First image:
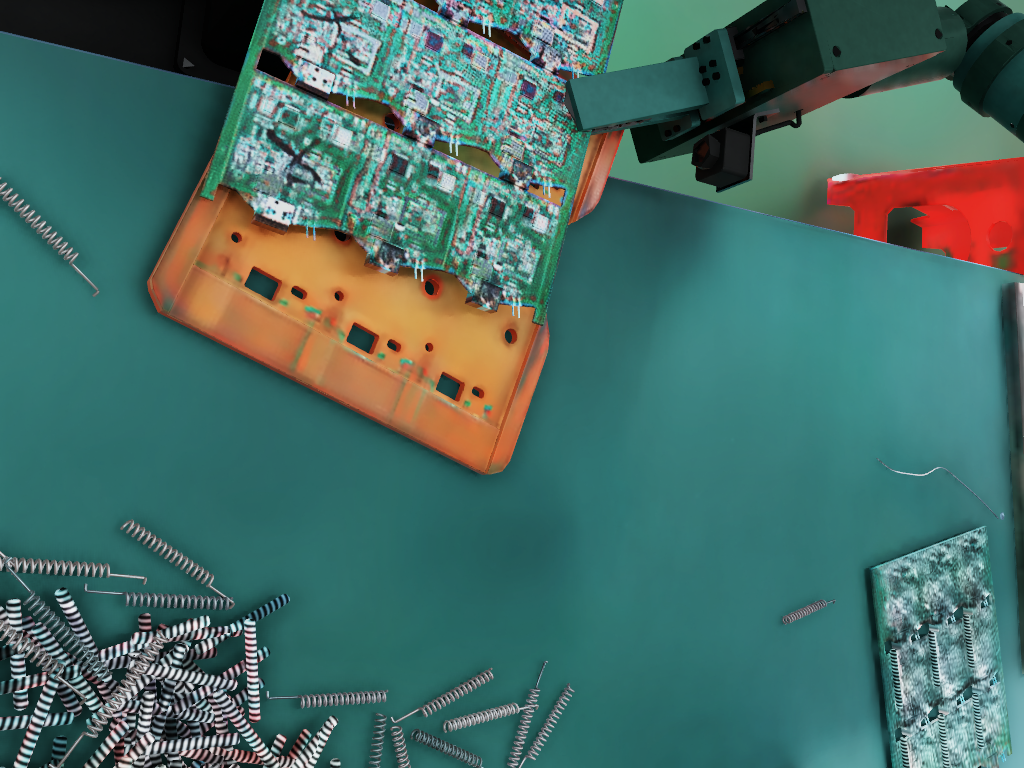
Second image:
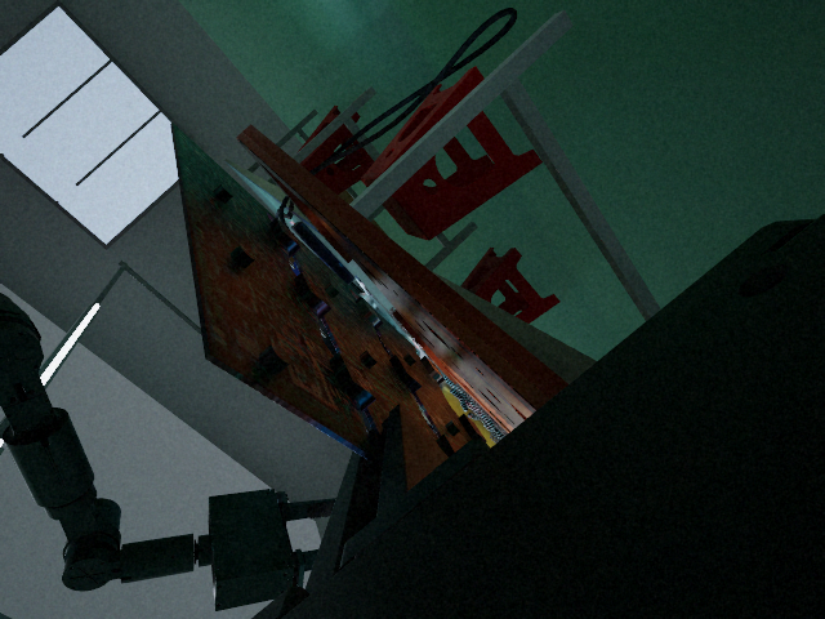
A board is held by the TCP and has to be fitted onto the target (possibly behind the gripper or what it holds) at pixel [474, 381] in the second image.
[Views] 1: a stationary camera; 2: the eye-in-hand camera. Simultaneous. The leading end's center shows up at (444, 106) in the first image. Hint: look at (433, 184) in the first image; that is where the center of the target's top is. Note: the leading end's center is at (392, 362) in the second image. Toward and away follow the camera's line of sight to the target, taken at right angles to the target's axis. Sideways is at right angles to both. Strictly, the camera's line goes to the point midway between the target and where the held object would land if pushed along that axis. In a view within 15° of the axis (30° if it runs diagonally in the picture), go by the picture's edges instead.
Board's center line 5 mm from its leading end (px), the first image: (448, 102)
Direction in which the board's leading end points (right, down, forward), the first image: [-0.45, 0.05, 0.89]
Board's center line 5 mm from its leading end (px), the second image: (383, 370)
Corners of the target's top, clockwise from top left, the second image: (261, 154), (569, 427), (659, 578), (446, 367)
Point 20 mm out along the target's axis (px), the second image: (439, 415)
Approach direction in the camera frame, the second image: [0.72, -0.69, 0.07]
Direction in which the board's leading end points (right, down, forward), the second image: [0.75, -0.66, -0.08]
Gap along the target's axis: 19 mm
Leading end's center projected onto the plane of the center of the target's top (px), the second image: (426, 329)
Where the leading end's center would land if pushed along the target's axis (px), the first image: (424, 119)
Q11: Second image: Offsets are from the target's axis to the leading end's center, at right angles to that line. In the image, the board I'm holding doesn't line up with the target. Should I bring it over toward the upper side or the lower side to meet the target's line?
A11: lower
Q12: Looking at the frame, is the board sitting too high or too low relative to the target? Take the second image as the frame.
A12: Too high
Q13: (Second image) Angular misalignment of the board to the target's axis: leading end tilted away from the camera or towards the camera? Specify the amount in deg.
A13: Towards, 8 degrees
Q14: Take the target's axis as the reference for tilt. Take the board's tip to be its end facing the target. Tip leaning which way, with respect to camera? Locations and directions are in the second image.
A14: Toward the camera.
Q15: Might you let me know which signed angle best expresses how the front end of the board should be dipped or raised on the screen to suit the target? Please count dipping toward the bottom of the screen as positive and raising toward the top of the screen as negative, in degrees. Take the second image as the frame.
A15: -3°
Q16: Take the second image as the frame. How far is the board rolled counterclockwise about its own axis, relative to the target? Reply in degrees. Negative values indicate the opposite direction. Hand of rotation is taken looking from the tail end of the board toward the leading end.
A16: 8
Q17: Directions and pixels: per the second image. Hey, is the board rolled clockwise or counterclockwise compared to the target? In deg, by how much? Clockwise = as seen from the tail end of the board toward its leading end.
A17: Counterclockwise, 8 degrees
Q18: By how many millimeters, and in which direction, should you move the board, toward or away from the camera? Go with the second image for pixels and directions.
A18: 11 mm away from the camera
